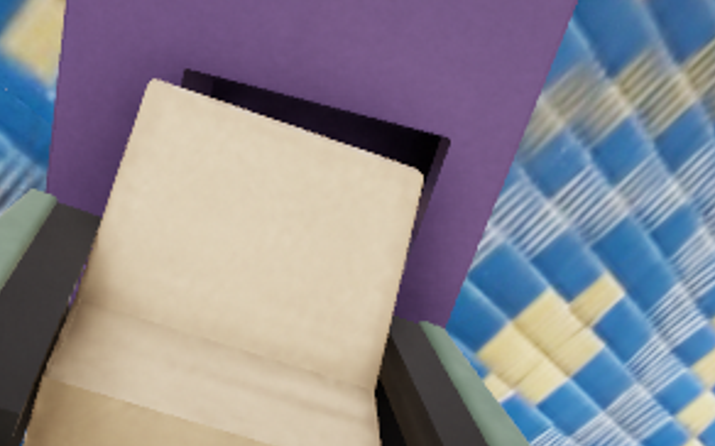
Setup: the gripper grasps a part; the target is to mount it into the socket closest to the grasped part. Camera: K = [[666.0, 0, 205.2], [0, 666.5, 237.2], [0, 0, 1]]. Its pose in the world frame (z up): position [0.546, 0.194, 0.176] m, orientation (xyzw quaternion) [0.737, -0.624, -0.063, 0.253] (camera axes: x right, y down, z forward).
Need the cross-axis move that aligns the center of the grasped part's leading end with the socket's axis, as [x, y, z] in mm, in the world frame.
[0.4, -3.4, 2.1]

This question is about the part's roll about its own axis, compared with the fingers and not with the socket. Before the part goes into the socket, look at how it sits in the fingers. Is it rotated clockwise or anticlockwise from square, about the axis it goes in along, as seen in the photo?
It's rotated anticlockwise from square.

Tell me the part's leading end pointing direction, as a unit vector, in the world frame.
[-0.05, -0.27, -0.96]

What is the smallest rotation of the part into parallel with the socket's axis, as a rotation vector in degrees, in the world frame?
[-16, -2, 1]

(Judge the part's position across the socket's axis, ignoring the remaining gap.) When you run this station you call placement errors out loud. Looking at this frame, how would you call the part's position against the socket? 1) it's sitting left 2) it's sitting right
1

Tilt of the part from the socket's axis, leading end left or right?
left

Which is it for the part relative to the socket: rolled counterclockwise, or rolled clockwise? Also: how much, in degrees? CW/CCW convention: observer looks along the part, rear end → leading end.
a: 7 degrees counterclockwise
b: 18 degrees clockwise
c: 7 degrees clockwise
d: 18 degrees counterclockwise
c

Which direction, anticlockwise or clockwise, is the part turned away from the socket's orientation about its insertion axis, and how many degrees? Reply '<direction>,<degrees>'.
clockwise,7

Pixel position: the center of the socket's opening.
(279, 226)

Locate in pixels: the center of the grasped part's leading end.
(239, 249)

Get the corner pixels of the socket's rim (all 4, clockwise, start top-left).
(184, 67), (452, 138), (367, 373), (142, 295)

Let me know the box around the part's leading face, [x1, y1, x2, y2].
[78, 77, 419, 393]

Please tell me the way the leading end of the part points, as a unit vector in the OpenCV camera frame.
[0.03, -0.37, 0.93]

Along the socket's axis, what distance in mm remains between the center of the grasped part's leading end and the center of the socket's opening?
15.5 mm

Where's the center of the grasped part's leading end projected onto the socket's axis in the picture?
(261, 254)

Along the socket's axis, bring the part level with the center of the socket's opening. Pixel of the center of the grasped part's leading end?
(259, 222)
